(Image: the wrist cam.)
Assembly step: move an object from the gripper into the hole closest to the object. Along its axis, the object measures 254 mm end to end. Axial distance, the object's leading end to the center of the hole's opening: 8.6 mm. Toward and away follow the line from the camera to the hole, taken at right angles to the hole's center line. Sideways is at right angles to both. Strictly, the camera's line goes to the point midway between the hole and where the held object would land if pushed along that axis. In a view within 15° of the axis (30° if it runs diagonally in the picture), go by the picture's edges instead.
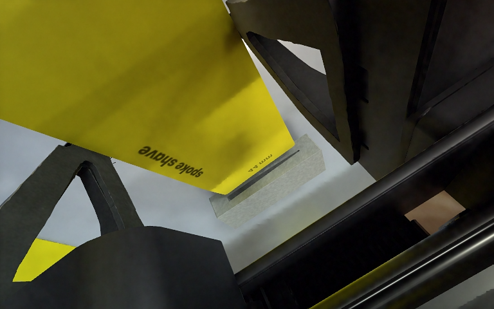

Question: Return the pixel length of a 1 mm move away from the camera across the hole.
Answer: 1.0
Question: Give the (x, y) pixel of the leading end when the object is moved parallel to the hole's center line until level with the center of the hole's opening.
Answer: x=262, y=174
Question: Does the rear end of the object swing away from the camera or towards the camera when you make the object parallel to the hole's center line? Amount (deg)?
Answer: 9° away
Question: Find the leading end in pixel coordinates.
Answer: x=259, y=170
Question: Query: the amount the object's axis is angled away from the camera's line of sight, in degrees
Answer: 24
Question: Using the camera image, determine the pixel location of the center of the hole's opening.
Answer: x=263, y=174
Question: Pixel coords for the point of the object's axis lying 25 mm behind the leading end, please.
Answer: x=249, y=161
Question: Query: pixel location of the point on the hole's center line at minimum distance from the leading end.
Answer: x=259, y=170
